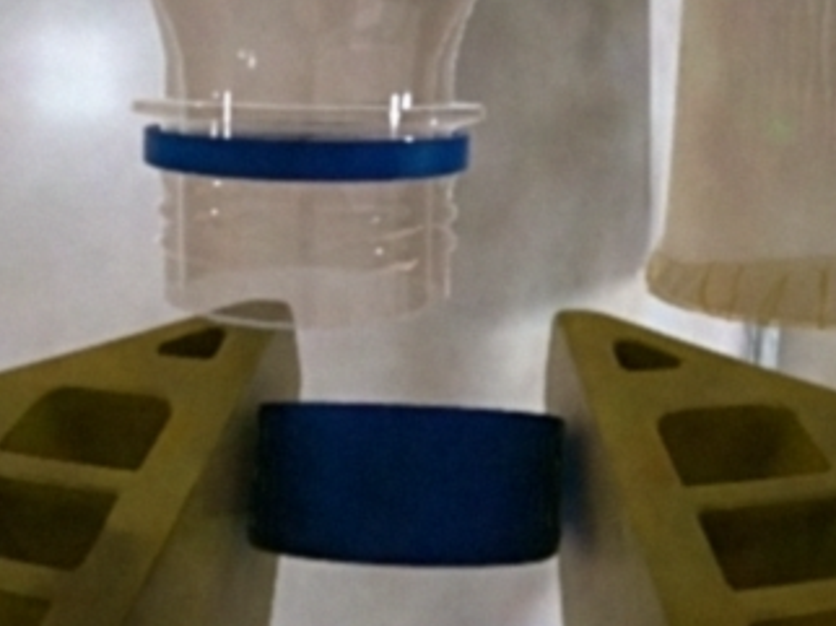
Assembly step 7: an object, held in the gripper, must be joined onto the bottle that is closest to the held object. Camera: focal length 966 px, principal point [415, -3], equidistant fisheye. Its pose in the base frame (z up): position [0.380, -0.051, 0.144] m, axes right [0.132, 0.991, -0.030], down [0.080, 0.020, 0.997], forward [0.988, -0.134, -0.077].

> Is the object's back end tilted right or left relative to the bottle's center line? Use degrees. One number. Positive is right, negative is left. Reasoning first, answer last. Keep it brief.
Leading end at [405, 418]
10 mm back along its center line: [400, 529]
If it were straight, that would be at [402, 517]
The difference has a component of 3.8 px left
At about 11.32 px/mm, that's 3.8 / 11.32 = 0.3 mm
Its back end leans asin(0.3 / 10) = 2° that way, so its leading end points right
Answer: -2
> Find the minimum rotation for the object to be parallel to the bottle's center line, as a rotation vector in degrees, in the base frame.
[3, 25, 0]
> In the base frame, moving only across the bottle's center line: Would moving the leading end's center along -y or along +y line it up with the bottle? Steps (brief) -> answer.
Move right ≈ -9.0 mm, along [0.19, 0.98, 0.00]
Move farther from the camera ≈ 1.2 mm, along [0.98, -0.19, 0.00]
y: -9.0 × 0.98 + 1.2 × -0.19 = -9.0 mm
Answer: -y
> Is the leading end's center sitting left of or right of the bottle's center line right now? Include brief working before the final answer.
Leading end at [405, 418], bottle at [305, 294]
Gap along the axis ≈ 11.0 mm
Pushed straight on, it lands at [408, 300]
Its miss has a component of 103.6 px right
Scale that way ≈ 11.56 px/mm
Offset = 103.6 / 11.56 = 9.0 mm
Answer: Right
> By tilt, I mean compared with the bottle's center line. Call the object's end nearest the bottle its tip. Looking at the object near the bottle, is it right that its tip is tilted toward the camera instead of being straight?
No
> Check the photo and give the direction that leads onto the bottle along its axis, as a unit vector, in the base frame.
[0.00, 0.00, -1.00]
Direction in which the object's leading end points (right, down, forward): [0.04, -0.87, 0.50]
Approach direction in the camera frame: [0.03, -1.00, 0.08]
